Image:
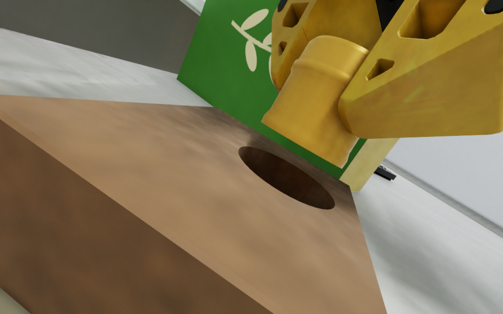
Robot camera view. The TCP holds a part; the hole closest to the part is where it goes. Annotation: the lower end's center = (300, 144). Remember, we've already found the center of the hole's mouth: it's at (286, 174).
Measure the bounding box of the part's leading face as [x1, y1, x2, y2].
[261, 121, 342, 168]

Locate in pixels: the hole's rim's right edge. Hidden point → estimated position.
(335, 203)

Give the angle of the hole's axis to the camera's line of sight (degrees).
75°

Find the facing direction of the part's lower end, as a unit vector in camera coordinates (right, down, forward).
[-0.49, 0.86, 0.15]

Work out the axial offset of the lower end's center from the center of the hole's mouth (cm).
1.00 cm

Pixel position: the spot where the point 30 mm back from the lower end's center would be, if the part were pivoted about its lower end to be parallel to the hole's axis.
(346, 68)

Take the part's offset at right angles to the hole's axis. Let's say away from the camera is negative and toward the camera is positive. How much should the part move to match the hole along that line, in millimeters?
+9.4 mm

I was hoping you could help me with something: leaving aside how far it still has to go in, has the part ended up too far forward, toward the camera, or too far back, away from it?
back

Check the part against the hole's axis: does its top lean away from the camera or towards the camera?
Away

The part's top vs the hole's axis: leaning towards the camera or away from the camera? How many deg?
Away, 7°

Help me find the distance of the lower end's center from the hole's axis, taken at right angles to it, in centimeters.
0.95 cm
